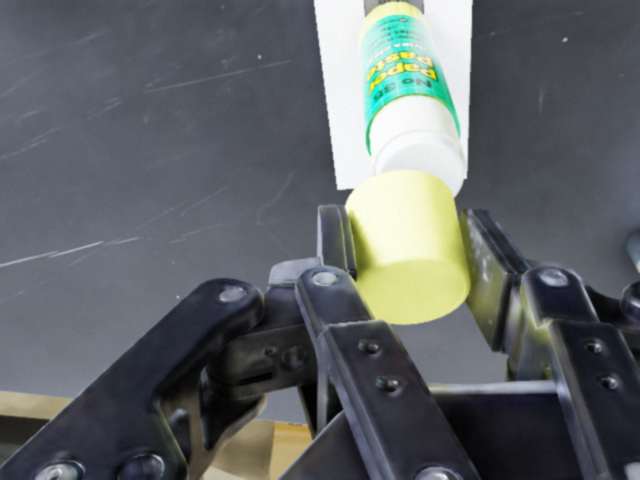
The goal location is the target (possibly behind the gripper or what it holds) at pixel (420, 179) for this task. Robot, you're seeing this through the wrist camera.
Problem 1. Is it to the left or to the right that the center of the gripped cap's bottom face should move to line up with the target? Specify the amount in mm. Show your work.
Leading end at (399,208), target at (420,179)
Gap along the axis ≈ 8.2 mm
Pushed straight on, it lands at (396,192)
Its miss has a component of 25.5 px to the left
Scale that way ≈ 3.52 px/mm
Offset = 25.5 / 3.52 = 7.2 mm
=> Right, 7.2 mm
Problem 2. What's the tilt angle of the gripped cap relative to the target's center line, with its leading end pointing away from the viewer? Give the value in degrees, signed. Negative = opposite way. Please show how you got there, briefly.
If it were straight, the gripped cap would be seen about 36° from end-on
It's seen about 48° from end-on
Its tail end leans 48 - 36 = 12° away from the viewer, so its leading end points toward the viewer
=> -12
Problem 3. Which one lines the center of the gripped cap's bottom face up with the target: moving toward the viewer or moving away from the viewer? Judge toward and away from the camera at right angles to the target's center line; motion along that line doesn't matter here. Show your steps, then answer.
Leading end at (399,208), target at (420,179)
Gap along the axis ≈ 8.2 mm
Pushed straight on, it lands at (396,192)
Its miss has a component of 8.7 px away from the viewer
Scale that way ≈ 2.89 px/mm
Offset = 8.7 / 2.89 = 3.0 mm
=> Toward
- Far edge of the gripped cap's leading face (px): (405,242)
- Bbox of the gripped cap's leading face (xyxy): [344, 169, 453, 243]
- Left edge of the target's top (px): (377,186)
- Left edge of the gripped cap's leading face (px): (345,217)
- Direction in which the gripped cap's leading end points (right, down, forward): [-0.02, -0.77, 0.64]
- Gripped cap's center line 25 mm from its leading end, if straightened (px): (406,267)
